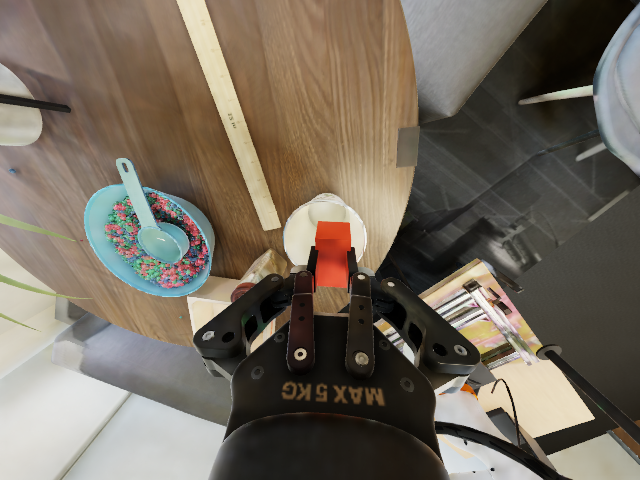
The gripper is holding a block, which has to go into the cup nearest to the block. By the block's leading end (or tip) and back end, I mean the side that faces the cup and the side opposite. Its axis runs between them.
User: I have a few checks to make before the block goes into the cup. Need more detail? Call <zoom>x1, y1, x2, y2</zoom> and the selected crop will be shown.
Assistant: <zoom>260, 170, 420, 330</zoom>
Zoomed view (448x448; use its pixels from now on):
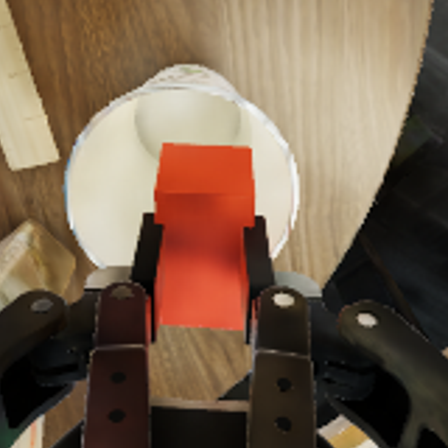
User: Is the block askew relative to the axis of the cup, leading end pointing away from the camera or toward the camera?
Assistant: Toward
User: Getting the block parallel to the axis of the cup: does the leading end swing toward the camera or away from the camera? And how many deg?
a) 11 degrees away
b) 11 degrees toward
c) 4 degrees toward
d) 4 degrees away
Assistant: a
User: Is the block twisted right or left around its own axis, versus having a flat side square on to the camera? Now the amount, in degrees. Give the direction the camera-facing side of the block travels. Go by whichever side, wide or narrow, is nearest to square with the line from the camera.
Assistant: Left, 1 degree
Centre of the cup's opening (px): (180, 200)
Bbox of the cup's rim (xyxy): [70, 90, 292, 293]
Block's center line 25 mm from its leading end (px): (203, 259)
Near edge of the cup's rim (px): (183, 89)
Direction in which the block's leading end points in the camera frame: [0.07, -0.57, 0.82]
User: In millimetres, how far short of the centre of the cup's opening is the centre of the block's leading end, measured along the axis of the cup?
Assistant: Unclear from this far: probably 0 to 22 mm. A closer look would settle it.
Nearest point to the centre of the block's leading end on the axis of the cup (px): (179, 210)
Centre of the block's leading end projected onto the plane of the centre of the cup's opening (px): (205, 202)
